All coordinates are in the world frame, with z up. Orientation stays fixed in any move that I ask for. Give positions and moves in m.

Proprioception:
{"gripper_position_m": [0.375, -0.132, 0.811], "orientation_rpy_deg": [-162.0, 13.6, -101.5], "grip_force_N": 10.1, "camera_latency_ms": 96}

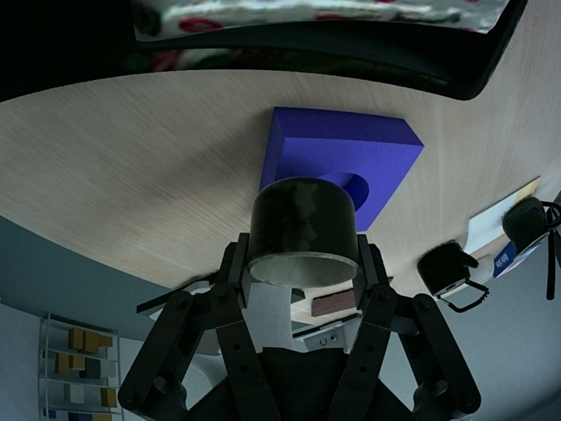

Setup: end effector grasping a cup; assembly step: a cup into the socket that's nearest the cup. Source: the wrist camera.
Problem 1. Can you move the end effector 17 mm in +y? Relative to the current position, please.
[0.000, 0.017, 0.000]
